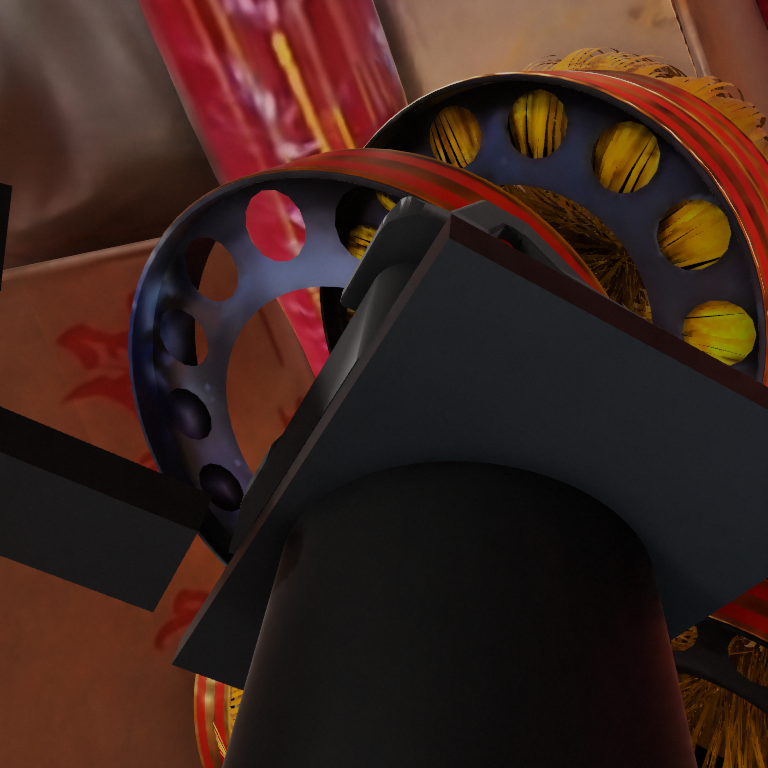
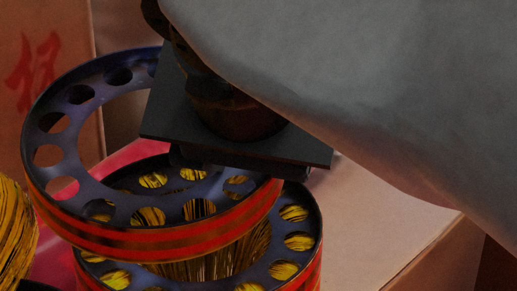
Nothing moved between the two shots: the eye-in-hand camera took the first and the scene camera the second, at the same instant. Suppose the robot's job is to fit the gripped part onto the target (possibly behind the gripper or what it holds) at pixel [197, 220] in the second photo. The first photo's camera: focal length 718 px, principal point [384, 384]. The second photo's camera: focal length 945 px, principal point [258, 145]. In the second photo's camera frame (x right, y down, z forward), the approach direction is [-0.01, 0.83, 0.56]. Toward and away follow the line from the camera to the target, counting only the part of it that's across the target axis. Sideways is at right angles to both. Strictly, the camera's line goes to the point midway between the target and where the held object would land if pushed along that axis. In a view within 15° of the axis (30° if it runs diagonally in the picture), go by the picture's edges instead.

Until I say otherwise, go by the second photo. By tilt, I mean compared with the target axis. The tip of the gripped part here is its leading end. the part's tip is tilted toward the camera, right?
no
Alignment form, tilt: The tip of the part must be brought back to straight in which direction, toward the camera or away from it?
The tip must be brought back 10.1° toward the camera.
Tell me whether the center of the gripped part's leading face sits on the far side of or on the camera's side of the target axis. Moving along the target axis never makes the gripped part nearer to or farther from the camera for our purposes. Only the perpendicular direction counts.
Far side
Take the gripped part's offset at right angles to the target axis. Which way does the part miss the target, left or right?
left
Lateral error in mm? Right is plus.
-23.9 mm
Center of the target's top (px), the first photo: [499, 335]
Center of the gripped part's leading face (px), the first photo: [386, 406]
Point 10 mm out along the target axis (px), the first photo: [484, 343]
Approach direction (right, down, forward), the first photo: [0.60, -0.33, 0.73]
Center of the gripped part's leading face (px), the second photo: [157, 163]
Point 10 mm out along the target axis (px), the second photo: [197, 208]
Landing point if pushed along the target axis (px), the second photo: [160, 208]
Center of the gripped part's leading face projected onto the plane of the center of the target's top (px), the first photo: [445, 372]
